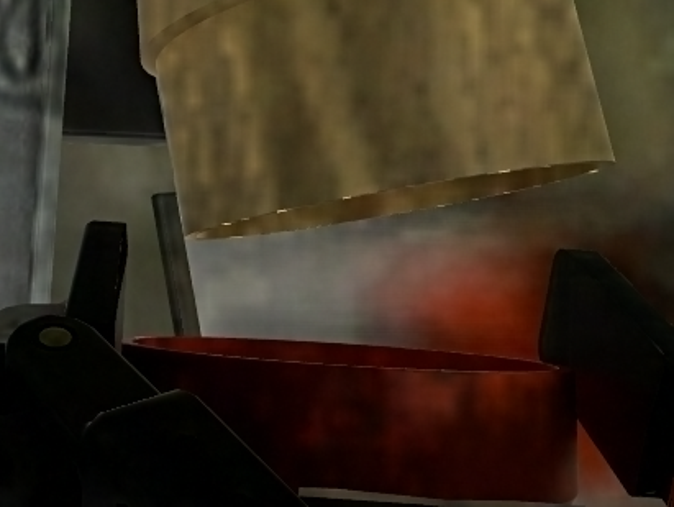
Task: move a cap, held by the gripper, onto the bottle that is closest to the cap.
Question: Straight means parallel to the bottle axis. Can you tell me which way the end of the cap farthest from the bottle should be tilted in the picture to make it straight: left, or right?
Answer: Right
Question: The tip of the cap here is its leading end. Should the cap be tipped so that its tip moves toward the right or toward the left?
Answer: Its tip should move toward the left.
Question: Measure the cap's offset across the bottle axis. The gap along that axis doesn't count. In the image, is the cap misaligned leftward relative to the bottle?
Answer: Yes
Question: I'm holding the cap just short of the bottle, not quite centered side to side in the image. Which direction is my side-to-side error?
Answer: Leftward.
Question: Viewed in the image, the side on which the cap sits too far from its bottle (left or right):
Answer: Left
